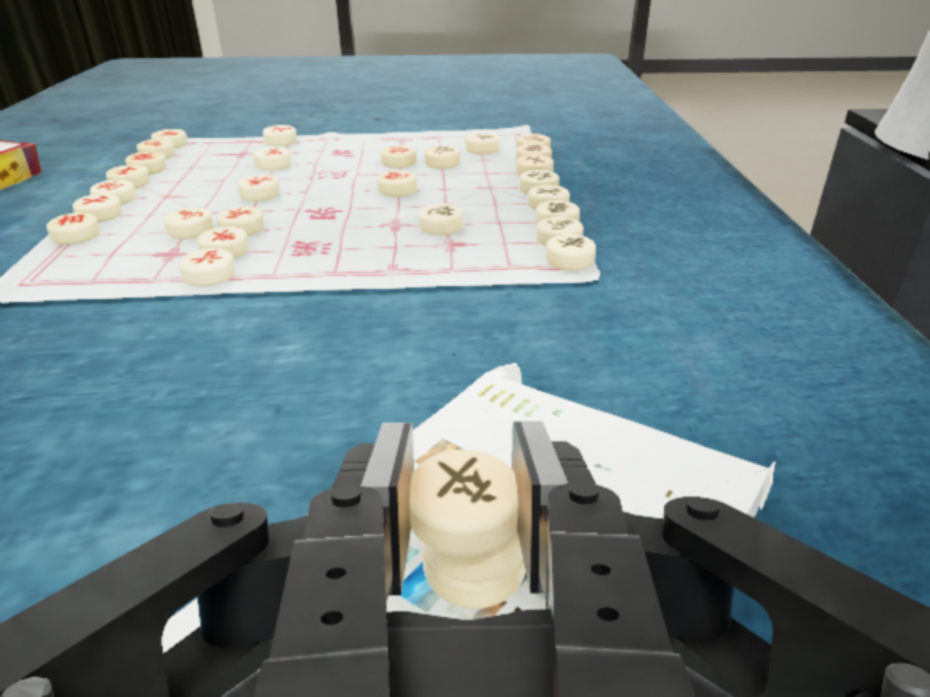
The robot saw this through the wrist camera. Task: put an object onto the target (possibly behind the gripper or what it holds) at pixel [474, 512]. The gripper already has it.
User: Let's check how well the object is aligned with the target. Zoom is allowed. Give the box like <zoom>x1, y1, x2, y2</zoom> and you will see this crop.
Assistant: <zoom>320, 390, 580, 650</zoom>
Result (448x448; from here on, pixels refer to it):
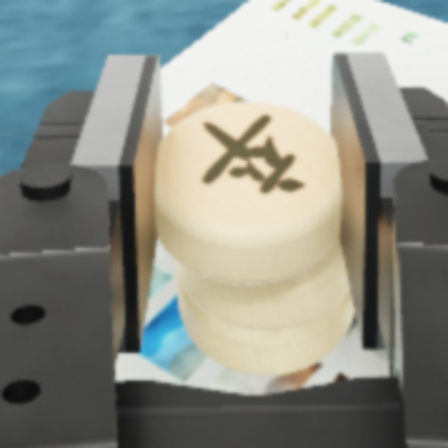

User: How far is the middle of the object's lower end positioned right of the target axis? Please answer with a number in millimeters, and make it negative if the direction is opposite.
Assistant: -3

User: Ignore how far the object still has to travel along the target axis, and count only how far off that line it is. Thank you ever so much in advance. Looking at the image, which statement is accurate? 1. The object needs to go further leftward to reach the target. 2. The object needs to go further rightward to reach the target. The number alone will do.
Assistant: 2

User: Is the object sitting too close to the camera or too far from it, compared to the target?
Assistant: Too close

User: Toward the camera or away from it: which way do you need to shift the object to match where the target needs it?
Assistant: Away

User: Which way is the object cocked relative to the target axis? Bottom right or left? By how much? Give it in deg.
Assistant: 0°

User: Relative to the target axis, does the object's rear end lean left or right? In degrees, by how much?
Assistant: 0°
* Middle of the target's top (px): (267, 210)
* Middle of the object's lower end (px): (248, 215)
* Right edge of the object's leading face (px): (343, 215)
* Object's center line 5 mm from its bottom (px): (247, 188)
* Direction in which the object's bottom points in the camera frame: [0.00, 0.85, 0.53]
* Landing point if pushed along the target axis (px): (248, 227)
